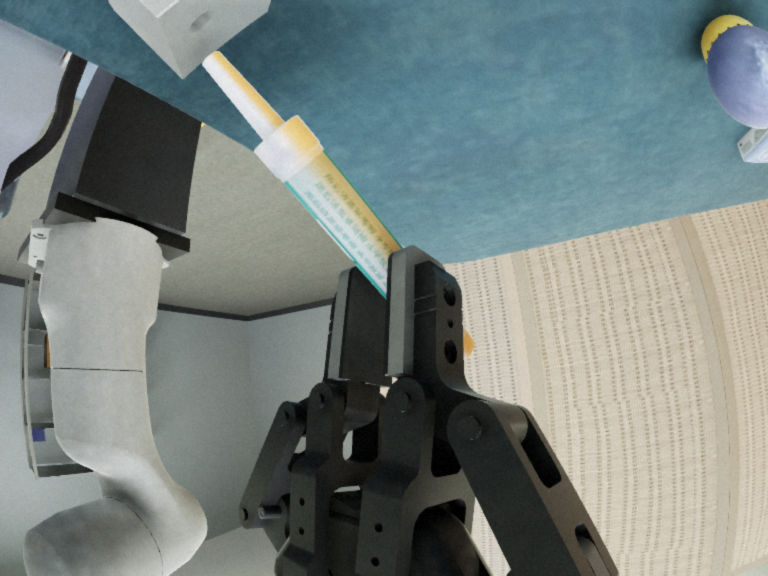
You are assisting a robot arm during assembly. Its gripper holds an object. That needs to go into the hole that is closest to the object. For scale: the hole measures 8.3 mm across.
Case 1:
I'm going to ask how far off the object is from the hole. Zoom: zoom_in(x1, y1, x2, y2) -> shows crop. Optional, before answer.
zoom_in(150, 0, 310, 160)
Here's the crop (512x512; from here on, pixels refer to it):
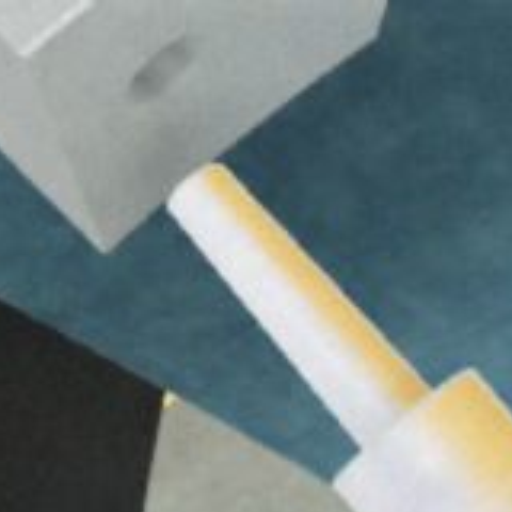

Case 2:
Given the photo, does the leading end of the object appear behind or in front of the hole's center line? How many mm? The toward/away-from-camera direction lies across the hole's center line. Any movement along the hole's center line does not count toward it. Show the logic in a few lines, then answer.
Leading end at x=194, y=185, hole at x=162, y=70
Gap along the axis ≈ 9.6 mm
Pushed straight in, it lands at x=128, y=120
Its miss has a component of 13.6 px away from the viewer
Scale that way ≈ 3.77 px/mm
Offset = 13.6 / 3.77 = 3.6 mm
Final answer: Behind, 3.6 mm

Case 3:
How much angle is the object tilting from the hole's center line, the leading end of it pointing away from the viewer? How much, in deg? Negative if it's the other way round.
3

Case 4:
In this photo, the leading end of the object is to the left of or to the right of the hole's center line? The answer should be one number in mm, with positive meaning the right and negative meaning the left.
-5.1

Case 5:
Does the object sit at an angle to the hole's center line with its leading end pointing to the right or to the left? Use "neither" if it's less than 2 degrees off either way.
Right

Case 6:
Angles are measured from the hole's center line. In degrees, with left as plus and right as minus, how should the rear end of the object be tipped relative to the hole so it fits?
-3°

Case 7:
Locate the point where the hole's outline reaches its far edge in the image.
x=172, y=81

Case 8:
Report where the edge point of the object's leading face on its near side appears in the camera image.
x=186, y=178

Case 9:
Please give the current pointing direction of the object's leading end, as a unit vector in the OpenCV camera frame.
[-0.58, -0.67, -0.46]

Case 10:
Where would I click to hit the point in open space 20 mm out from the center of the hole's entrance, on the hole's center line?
x=307, y=216

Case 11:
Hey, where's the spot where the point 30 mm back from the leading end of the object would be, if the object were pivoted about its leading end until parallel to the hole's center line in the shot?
x=414, y=412

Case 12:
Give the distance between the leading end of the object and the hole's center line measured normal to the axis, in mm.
6.2 mm
